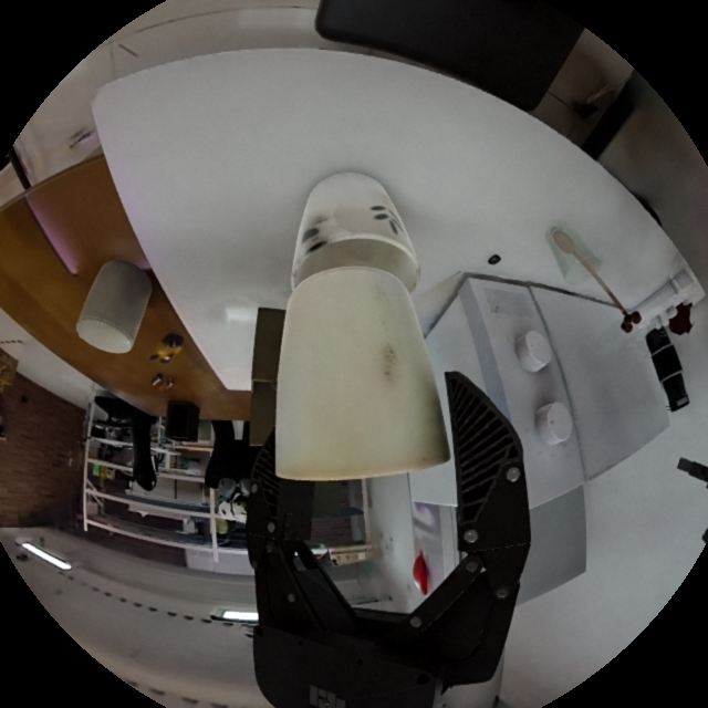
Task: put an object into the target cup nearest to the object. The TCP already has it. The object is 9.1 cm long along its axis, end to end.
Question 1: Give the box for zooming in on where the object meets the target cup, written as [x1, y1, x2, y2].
[150, 160, 510, 520]
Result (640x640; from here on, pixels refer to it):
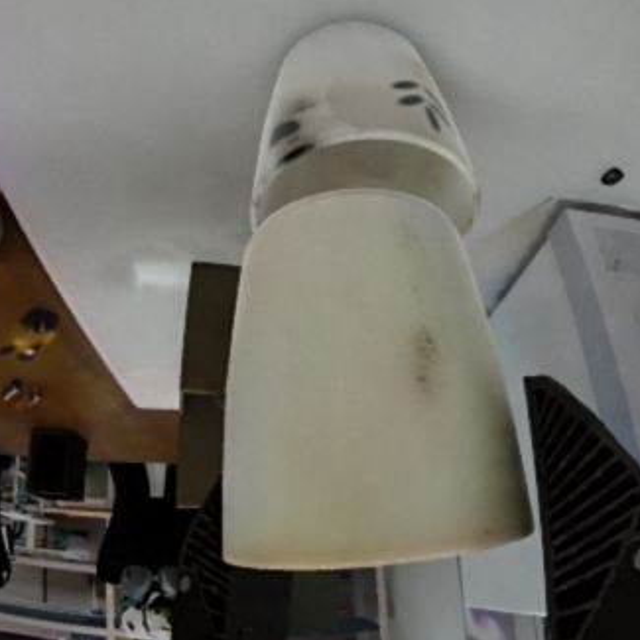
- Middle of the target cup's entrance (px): (367, 222)
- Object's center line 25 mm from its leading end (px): (358, 321)
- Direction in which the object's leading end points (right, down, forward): [-0.09, -0.93, 0.35]
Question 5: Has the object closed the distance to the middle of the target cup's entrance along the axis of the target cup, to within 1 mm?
No
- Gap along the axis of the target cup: 17 mm
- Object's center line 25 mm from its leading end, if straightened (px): (357, 317)
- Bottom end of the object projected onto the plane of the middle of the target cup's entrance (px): (349, 208)
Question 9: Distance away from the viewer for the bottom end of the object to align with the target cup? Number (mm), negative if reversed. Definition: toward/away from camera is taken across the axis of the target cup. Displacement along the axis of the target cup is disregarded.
8
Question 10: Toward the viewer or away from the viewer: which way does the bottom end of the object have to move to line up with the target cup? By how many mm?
8 mm away
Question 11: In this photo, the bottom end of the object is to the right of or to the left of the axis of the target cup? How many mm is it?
6 mm left
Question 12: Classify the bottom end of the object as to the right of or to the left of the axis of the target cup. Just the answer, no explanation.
Left
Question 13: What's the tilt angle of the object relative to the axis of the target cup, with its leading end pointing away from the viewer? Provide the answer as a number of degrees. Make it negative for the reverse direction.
-5
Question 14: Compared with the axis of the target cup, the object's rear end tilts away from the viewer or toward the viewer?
Away
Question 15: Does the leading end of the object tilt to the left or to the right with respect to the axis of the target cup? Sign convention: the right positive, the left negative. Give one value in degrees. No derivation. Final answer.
0
